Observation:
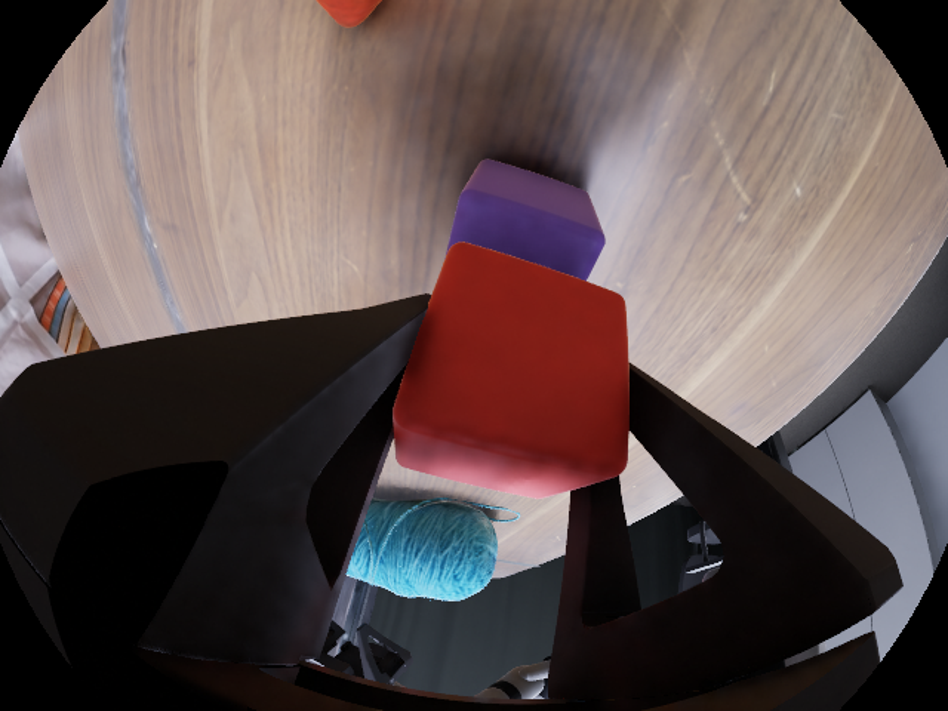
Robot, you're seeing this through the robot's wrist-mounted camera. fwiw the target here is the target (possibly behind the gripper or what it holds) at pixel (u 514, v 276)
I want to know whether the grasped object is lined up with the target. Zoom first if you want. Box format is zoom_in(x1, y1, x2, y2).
zoom_in(210, 80, 730, 600)
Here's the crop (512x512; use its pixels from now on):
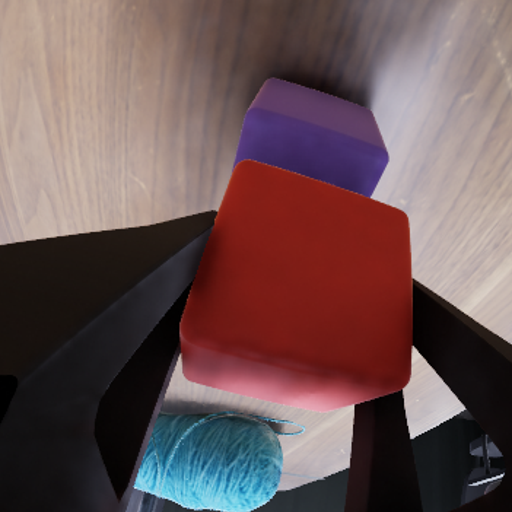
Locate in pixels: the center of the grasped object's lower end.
(303, 231)
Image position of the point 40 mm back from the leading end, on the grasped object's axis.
(276, 381)
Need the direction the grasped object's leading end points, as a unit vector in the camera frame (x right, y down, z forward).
[0.20, -0.84, 0.50]
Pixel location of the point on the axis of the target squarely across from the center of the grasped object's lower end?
(295, 222)
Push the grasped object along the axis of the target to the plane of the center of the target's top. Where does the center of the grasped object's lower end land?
(306, 202)
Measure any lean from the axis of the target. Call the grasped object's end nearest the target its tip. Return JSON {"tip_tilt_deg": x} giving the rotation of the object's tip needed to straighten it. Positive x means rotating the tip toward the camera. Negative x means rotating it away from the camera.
{"tip_tilt_deg": -14}
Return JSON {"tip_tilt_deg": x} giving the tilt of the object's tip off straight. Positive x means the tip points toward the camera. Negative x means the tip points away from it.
{"tip_tilt_deg": 14}
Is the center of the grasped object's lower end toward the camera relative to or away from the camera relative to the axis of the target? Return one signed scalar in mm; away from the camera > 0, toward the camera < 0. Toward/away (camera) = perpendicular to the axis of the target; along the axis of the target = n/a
2.7
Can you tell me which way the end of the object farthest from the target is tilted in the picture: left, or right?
Left
